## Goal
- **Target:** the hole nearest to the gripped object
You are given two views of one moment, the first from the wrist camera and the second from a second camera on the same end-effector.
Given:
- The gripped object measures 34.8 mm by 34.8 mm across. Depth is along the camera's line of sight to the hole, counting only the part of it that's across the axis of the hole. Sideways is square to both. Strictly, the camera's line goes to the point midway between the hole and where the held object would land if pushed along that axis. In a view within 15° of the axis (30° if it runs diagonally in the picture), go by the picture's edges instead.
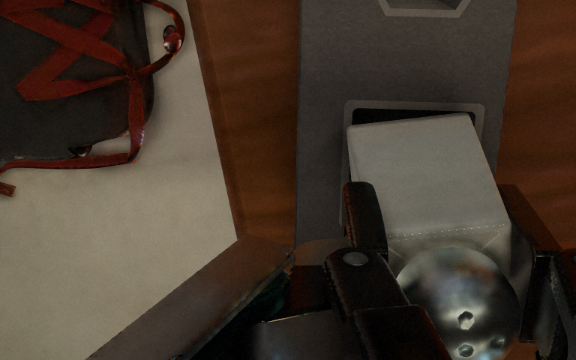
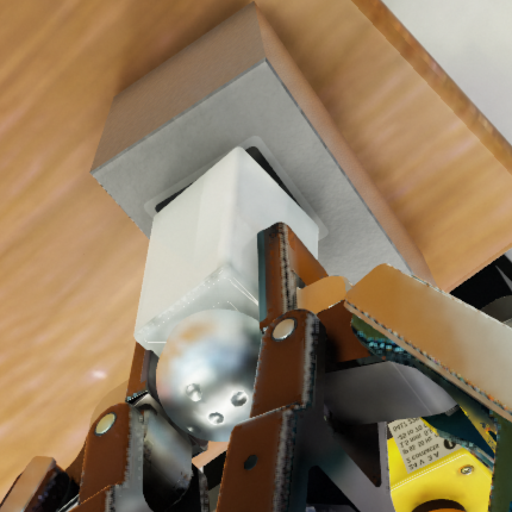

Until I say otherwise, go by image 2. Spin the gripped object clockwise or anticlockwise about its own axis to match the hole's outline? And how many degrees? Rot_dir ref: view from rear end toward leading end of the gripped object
Clockwise, 9°
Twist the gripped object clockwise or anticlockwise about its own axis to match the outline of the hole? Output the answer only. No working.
Clockwise
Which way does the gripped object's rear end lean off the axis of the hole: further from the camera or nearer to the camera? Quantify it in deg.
Nearer, 5°
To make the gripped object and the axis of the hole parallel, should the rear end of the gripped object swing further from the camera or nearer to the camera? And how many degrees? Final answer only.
Further, 5°
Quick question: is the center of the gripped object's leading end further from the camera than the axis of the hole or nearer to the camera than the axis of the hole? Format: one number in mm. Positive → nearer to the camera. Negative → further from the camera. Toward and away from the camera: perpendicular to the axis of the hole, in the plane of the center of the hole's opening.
0.6
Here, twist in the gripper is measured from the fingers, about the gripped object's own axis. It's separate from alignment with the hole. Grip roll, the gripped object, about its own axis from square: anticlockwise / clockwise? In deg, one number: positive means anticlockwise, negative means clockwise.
7
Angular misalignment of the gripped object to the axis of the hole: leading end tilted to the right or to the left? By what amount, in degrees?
Right, 4°
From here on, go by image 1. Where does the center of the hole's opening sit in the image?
[409, 167]
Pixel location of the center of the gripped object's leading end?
[410, 172]
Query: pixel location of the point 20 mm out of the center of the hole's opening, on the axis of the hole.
[417, 191]
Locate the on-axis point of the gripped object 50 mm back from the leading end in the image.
[439, 266]
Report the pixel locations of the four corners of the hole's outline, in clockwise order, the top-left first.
[352, 107], [476, 111], [462, 224], [346, 220]
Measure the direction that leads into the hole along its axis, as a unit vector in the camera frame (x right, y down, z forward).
[0.05, -0.34, 0.94]
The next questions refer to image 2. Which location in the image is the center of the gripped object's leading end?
[235, 221]
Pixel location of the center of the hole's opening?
[237, 219]
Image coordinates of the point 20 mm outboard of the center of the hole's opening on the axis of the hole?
[239, 259]
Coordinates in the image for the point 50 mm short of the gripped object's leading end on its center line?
[224, 324]
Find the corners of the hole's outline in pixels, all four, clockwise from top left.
[152, 207], [254, 144], [319, 232], [221, 287]
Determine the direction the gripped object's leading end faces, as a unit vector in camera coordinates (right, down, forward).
[0.07, -0.43, 0.90]
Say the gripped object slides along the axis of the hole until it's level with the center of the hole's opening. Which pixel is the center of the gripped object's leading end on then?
[235, 218]
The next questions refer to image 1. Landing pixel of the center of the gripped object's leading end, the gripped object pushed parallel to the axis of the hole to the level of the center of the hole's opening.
[409, 170]
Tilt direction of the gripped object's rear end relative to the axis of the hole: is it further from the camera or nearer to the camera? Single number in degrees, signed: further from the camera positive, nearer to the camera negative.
6
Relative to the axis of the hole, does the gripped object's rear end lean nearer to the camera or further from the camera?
Further
